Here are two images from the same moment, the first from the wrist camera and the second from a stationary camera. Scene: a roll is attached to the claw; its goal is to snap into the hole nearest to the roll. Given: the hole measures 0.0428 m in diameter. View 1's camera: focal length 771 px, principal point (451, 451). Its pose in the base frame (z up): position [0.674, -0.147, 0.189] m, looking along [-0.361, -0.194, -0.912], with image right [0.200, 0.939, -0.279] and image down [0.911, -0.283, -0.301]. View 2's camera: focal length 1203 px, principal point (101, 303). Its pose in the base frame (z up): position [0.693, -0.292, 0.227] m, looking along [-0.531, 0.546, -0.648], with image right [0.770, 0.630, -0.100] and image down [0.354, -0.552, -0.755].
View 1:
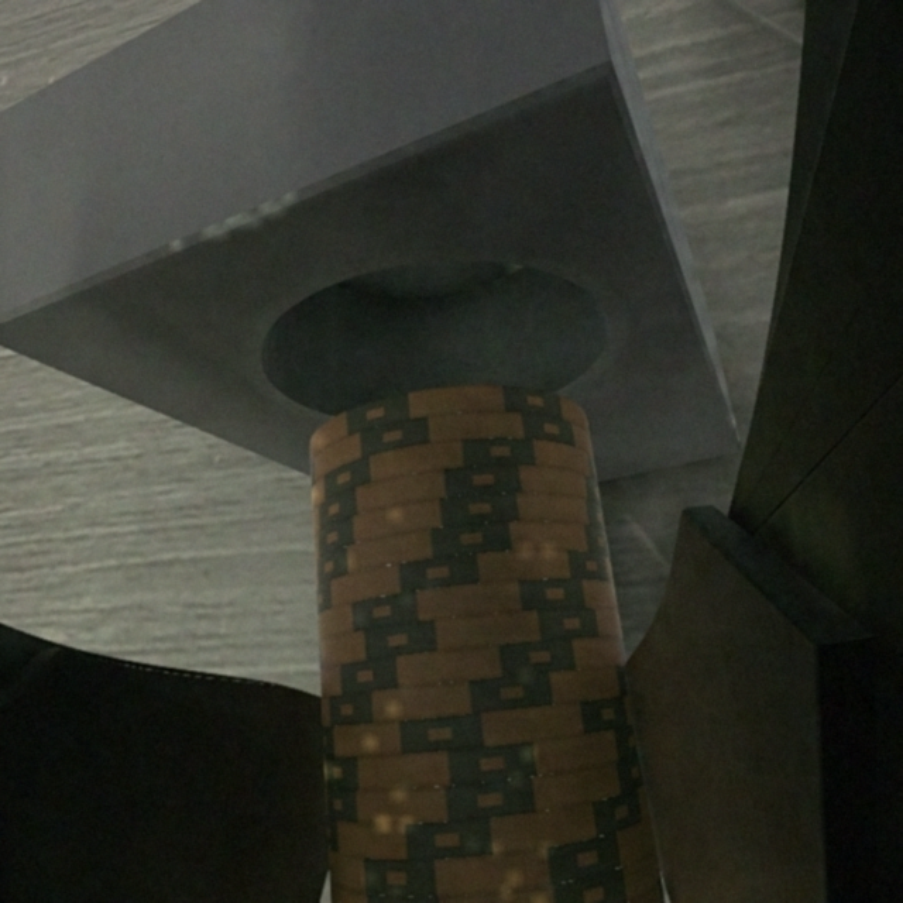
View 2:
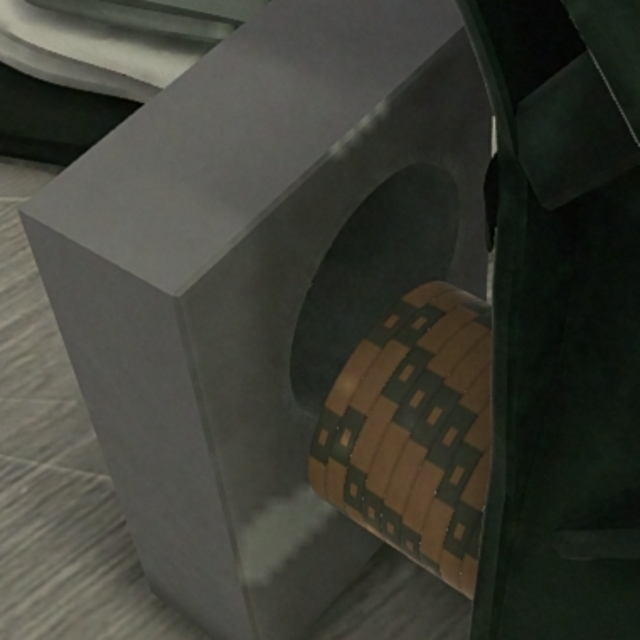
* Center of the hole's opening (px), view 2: (379, 294)
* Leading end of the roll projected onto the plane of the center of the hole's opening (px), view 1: (445, 408)

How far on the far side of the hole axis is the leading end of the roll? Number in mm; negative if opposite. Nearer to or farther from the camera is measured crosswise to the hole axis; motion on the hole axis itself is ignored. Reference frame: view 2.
9.2

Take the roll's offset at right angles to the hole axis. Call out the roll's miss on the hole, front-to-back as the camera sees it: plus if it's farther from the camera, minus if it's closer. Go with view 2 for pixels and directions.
+9.2 mm
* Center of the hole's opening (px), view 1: (436, 359)
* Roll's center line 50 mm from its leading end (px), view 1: (487, 823)
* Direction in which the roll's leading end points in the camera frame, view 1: [-0.10, -0.95, 0.30]
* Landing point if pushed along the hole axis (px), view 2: (361, 378)
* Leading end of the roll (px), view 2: (386, 392)

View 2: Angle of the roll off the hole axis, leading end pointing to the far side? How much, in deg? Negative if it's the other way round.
-1

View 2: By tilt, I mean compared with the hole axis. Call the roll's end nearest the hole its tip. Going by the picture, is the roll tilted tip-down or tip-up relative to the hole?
tip-up
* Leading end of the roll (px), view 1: (448, 438)
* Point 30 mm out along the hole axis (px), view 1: (460, 599)

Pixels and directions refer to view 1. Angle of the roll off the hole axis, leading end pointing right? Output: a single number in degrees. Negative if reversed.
0
